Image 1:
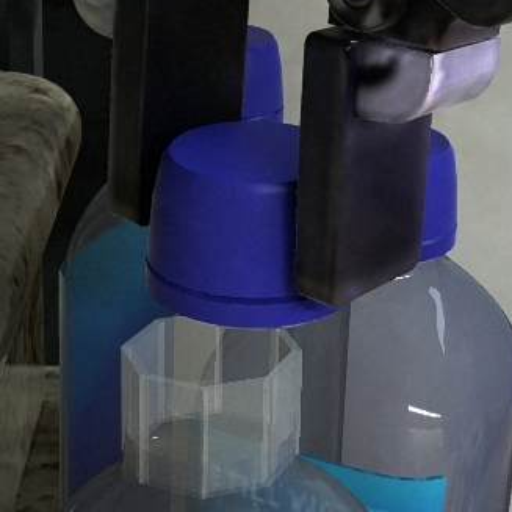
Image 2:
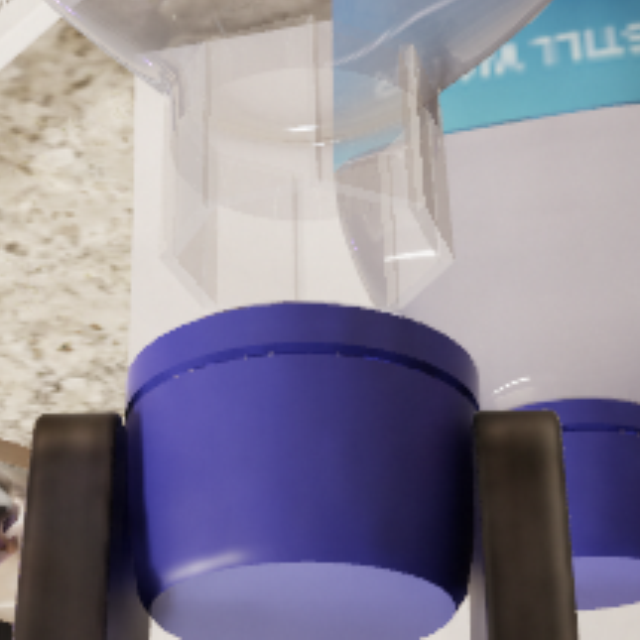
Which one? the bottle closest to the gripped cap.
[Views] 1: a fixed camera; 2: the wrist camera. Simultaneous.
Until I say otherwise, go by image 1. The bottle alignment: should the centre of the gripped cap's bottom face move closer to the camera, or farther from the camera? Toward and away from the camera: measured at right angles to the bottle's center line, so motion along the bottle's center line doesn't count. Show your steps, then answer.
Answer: Image 1: leading end at [253, 284], bottle at [212, 348]
Image 2: leading end at [303, 378], bottle at [308, 259]
Let g be the gap along the axis, d the offset away from image 1's camera, and s the offset to the right in image 1
s ≈ 5.9 mm
In image 1 it looks 9.3 mm out along the axis: 0.89 g + 0.45 d - 0.01 s = 9.3
In image 2 it looks -0.7 mm across the axis (right is positive): 0.71 d - 0.71 s = -0.7
Solving: g = 8.0 mm, d = 4.9 mm
So: Closer

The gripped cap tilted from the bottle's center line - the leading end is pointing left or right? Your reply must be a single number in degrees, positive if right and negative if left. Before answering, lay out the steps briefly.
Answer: Leading end at [253, 284]
20 mm back along its center line: [257, 159]
If it were straight, that would be at [257, 158]
The difference has a component of 0.4 px right
At about 6.99 px/mm, that's 0.4 / 6.99 = 0.1 mm
Its back end leans asin(0.1 / 20) = 0° that way
So: 0

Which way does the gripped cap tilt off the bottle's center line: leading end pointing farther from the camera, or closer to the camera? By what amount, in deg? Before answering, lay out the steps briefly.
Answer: Leading end at [253, 284]
20 mm back along its center line: [257, 159]
If it were straight, that would be at [257, 158]
The difference has a component of 1.1 px closer to the camera
At about 2.35 px/mm, that's 1.1 / 2.35 = 0.5 mm
Its back end leans asin(0.5 / 20) = 1° that way, so its leading end points farther from the camera
So: Farther, 1°

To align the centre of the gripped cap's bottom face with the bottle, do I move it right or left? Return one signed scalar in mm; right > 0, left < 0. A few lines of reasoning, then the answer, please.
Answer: Leading end at [253, 284], bottle at [212, 348]
Gap along the axis ≈ 8.0 mm
Pushed straight on, it lands at [252, 333]
Its miss has a component of 39.9 px right
Scale that way ≈ 6.81 px/mm
Offset = 39.9 / 6.81 = 5.9 mm
So: -5.9
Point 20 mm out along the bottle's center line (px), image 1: [214, 222]
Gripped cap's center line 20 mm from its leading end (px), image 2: [303, 596]
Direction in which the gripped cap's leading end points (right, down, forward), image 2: [-0.01, -0.84, 0.54]
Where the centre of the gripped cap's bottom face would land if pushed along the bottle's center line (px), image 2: [301, 300]

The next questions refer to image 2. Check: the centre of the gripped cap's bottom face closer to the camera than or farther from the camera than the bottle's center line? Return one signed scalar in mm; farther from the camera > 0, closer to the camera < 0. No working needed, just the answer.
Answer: 7.6

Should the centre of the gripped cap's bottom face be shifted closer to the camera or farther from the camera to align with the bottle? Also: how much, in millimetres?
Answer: Closer, 7.6 mm
